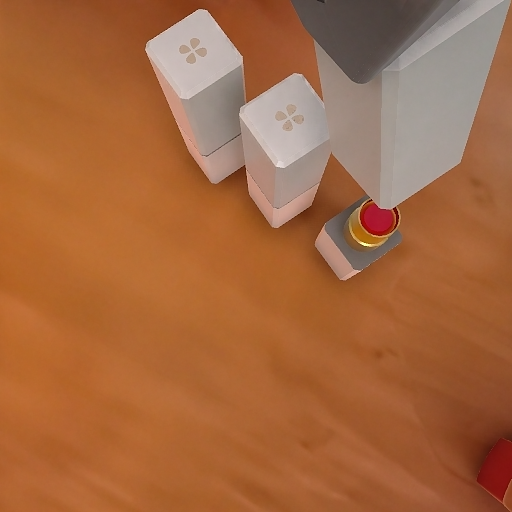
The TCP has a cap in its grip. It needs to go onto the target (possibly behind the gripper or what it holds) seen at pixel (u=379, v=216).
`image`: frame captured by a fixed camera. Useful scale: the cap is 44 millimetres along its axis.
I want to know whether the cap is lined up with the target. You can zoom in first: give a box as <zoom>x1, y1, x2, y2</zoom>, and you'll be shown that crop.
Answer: <zoom>262, 10, 512, 260</zoom>
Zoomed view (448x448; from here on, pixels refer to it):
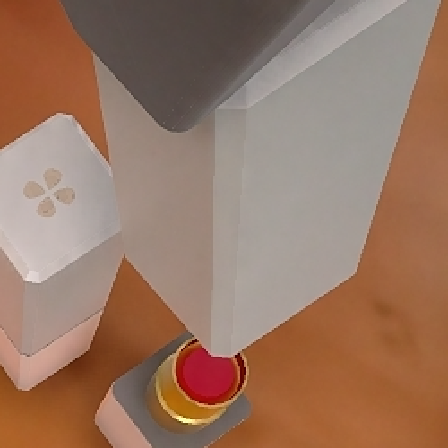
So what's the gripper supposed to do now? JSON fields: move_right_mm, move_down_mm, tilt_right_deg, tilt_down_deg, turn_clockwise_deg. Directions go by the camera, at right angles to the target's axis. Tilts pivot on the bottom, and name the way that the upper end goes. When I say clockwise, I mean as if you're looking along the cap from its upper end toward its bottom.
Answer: {"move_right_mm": 6.2, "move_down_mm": 4.9, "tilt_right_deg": 13, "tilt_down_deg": 11, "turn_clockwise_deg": 0}
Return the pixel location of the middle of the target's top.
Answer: [210, 370]
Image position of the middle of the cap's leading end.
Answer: [237, 256]
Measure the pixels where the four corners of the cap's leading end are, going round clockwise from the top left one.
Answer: [117, 248], [253, 156], [367, 265], [219, 365]
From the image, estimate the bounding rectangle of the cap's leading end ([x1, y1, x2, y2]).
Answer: [117, 156, 367, 365]
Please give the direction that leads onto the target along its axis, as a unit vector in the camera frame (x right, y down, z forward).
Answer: [0.02, 0.15, 0.99]
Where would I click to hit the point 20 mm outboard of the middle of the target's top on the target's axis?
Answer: [242, 338]
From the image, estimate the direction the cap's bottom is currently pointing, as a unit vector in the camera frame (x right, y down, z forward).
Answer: [0.24, 0.34, 0.91]
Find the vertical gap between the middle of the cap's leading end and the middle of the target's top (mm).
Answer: 40.3
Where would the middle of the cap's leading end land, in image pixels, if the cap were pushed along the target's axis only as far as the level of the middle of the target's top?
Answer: [173, 343]
